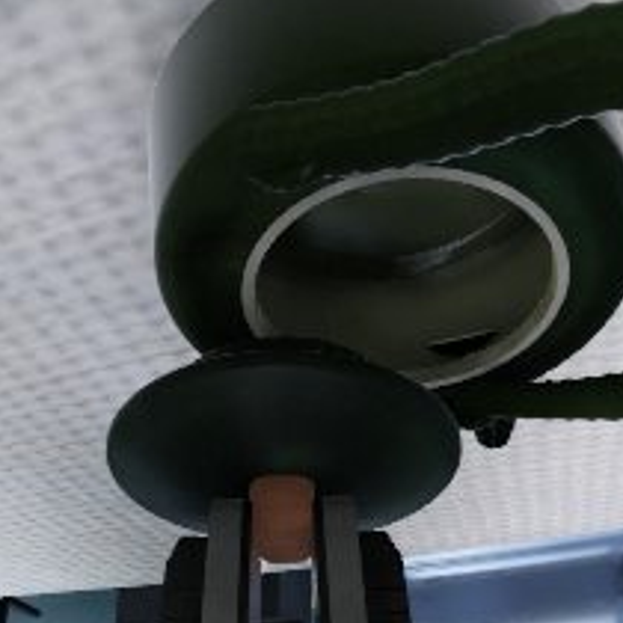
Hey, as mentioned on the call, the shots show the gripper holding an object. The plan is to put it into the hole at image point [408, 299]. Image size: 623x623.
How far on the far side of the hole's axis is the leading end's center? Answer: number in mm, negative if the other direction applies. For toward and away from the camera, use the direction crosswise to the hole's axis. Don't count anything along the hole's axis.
15
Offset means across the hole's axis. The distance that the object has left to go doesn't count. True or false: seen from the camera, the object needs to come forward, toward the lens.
True
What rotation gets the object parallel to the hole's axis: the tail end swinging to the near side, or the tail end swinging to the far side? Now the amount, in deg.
Far side, 1°
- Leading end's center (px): [283, 410]
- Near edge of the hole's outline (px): [413, 177]
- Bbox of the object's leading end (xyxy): [168, 334, 399, 466]
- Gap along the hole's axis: 11 mm
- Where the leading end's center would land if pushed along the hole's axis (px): [283, 361]
